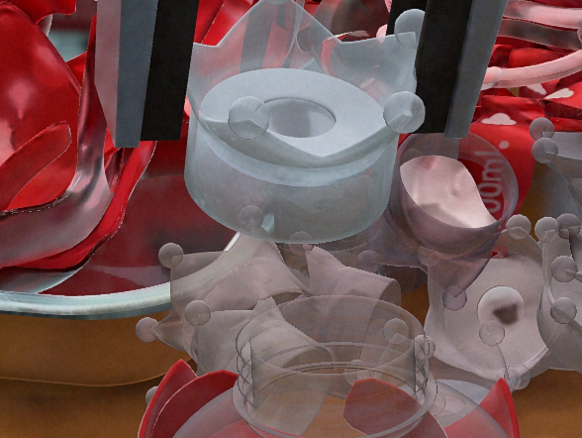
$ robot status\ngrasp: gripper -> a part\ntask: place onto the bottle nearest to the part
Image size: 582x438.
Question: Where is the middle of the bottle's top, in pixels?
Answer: (330, 333)
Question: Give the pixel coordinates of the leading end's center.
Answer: (287, 182)
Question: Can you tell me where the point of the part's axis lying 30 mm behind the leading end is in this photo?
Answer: (304, 47)
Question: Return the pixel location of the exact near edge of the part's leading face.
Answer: (285, 244)
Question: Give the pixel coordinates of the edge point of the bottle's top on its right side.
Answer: (424, 329)
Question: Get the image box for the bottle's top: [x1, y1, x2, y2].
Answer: [236, 293, 424, 377]
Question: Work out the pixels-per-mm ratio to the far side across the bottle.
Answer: 2.3
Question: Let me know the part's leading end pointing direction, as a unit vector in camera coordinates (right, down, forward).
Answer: [-0.11, 0.79, 0.60]
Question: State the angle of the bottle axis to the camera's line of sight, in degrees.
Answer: 63 degrees
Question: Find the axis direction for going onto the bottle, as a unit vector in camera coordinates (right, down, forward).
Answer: [0.04, 0.91, 0.42]
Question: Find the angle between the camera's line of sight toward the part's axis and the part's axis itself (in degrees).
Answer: 55 degrees
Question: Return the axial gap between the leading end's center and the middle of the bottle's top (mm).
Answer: 35.5 mm
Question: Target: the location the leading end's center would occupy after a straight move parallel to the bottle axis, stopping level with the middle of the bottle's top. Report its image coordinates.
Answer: (295, 352)
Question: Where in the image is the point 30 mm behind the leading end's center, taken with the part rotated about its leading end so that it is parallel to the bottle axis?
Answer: (280, 31)
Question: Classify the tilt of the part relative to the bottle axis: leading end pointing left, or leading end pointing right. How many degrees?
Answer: left, 8 degrees
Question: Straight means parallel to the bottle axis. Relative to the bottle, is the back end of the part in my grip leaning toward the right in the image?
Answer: Yes
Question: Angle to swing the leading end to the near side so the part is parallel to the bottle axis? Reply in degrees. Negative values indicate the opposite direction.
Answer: 12
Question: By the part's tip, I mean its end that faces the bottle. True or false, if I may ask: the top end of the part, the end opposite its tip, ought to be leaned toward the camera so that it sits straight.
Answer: False
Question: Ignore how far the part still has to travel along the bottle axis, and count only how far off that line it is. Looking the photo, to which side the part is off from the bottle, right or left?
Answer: Left
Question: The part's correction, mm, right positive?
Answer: 7.0 mm
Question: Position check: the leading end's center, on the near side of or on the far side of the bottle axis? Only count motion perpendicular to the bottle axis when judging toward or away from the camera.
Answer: near side
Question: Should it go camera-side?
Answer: No.
